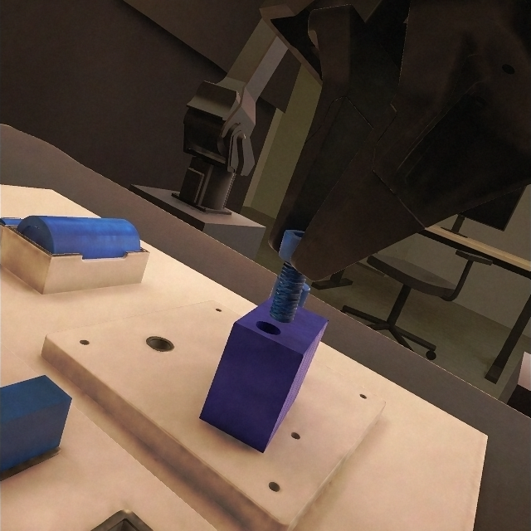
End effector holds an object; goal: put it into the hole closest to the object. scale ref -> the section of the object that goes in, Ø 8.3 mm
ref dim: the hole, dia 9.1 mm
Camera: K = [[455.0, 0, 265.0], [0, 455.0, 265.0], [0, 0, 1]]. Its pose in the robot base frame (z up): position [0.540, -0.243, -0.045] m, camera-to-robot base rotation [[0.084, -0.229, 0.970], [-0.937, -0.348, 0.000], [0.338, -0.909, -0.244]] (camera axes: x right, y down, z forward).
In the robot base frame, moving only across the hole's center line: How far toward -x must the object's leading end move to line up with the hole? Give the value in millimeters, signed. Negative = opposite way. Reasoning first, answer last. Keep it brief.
Move to the right ≈ -2.7 mm, along [-0.07, -1.00, 0.00]
Move further from the camera ≈ 2.2 mm, along [1.00, -0.07, 0.00]
x: -2.7 × -0.07 + 2.2 × 1.0 = 2.4 mm
=> -2.4
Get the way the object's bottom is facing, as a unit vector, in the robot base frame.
[0.07, -0.09, -0.99]
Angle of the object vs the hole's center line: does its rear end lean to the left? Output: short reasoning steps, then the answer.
Bottom at [281, 316]
10 mm back along its center line: [289, 289]
If it were straight, that would be at [291, 289]
The difference has a component of 2.6 px to the left
At about 3.13 px/mm, that's 2.6 / 3.13 = 0.8 mm
Its rear end leans asin(0.8 / 10) = 5° that way, so its bottom points to the right
=> yes
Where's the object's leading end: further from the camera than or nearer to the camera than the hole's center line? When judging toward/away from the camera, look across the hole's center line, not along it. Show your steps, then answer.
Bottom at [281, 316], hole at [268, 327]
Gap along the axis ≈ 6.1 mm
Pushed straight in, it lands at [274, 333]
Its miss has a component of 2.4 px nearer to the camera
Scale that way ≈ 1.11 px/mm
Offset = 2.4 / 1.11 = 2.2 mm
=> nearer
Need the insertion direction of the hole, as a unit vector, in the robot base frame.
[0.00, 0.00, -1.00]
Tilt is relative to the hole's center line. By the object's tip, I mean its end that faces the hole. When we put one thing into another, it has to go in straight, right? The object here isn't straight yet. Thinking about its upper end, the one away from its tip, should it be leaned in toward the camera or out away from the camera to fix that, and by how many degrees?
Out away from the camera, 4 degrees.
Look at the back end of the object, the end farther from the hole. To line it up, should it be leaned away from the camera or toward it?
Away
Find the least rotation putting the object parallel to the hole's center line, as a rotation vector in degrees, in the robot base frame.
[5, 4, 0]
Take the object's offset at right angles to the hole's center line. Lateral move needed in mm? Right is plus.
-2.7 mm
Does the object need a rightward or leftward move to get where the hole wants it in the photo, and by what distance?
Leftward, 2.7 mm
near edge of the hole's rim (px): [266, 332]
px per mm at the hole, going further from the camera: 1.1
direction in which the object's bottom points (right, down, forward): [-0.25, 0.92, 0.31]
